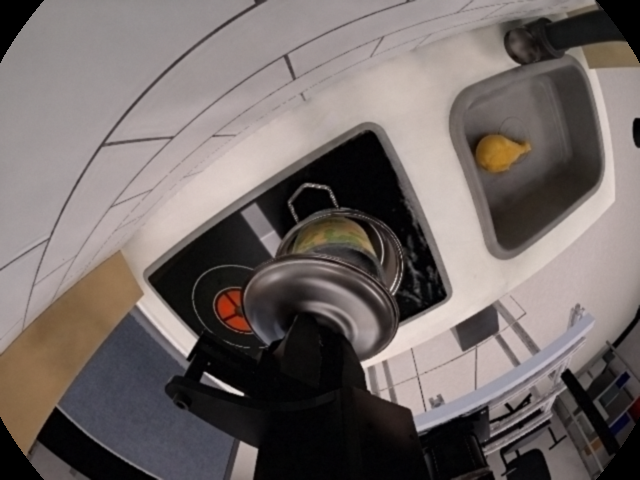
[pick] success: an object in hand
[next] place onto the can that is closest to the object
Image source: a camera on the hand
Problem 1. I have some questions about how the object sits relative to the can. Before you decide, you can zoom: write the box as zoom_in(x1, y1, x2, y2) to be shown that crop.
zoom_in(180, 190, 450, 460)
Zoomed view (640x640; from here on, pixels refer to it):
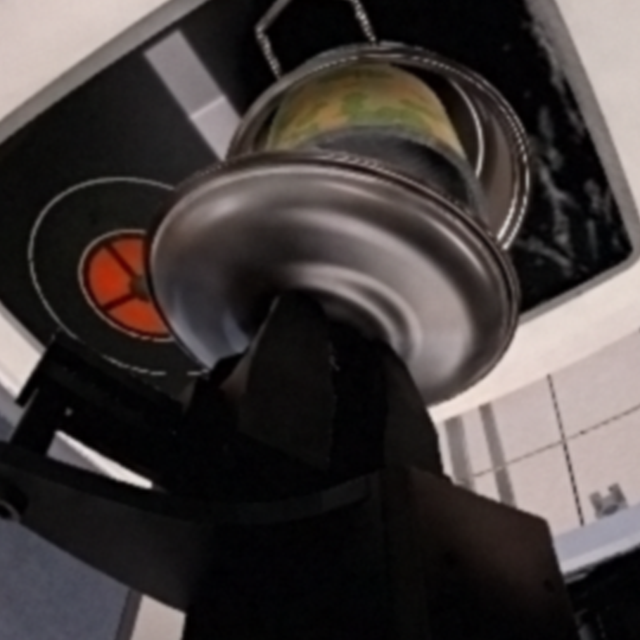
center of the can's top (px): (369, 237)
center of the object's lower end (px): (323, 310)
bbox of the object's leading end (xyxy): [144, 147, 519, 414]
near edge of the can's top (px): (367, 123)
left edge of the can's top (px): (246, 240)
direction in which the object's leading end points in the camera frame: [0.16, -0.49, 0.86]
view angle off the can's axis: 34 degrees
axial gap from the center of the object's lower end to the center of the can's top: 27 mm
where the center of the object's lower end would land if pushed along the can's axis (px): (325, 245)
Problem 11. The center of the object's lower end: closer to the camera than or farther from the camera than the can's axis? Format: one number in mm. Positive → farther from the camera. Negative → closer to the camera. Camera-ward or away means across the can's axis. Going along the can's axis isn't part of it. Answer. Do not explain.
2
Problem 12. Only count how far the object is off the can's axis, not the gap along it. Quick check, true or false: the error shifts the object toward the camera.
False
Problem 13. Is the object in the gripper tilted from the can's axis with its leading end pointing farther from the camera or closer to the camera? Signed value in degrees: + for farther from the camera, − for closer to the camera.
-6
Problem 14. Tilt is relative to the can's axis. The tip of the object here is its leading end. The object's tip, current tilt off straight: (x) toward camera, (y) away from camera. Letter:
x
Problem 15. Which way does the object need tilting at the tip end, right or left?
Left
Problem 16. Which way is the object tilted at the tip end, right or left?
Right
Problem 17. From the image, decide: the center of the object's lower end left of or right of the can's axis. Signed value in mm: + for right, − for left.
-12
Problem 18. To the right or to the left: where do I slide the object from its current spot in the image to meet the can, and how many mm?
To the right, 12 mm
